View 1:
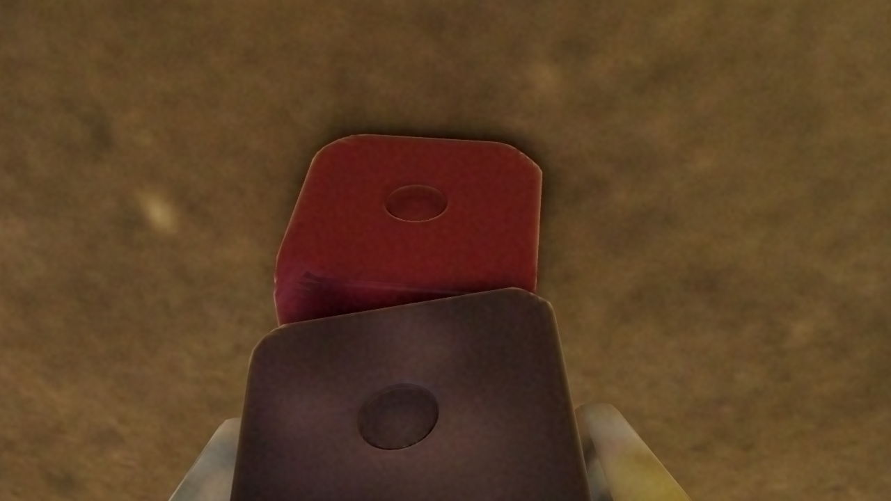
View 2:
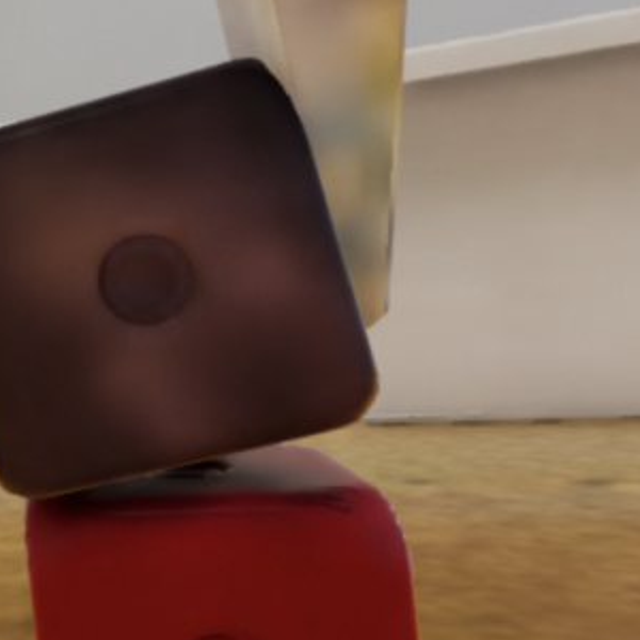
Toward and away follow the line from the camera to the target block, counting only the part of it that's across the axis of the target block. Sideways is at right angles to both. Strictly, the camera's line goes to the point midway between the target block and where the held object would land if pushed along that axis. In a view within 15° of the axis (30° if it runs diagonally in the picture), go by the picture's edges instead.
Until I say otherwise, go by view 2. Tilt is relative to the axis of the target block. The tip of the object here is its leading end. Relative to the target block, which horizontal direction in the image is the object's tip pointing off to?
Right
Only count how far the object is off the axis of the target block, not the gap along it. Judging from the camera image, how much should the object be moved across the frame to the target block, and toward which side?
3.2 mm toward the right
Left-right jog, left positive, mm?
-3.2 mm
